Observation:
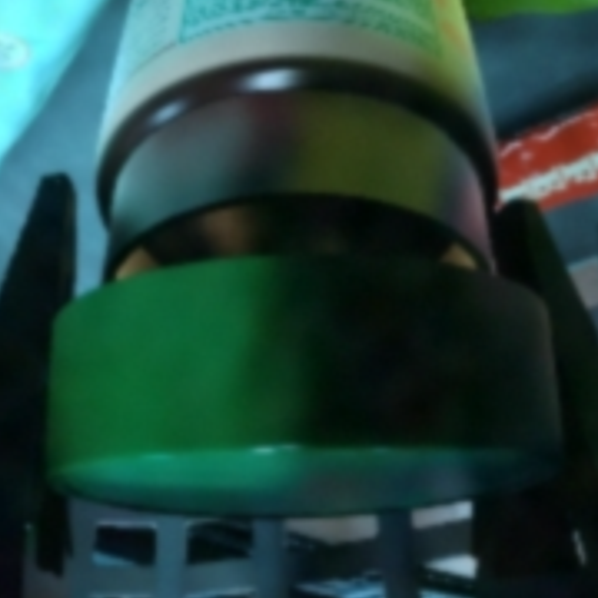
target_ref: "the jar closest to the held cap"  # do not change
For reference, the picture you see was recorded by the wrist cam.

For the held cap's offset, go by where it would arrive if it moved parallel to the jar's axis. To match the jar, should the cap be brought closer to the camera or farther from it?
Farther
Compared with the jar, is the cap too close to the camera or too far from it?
Too close
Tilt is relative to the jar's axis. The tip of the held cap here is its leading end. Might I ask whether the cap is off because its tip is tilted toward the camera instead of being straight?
Yes
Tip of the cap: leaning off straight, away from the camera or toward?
Toward
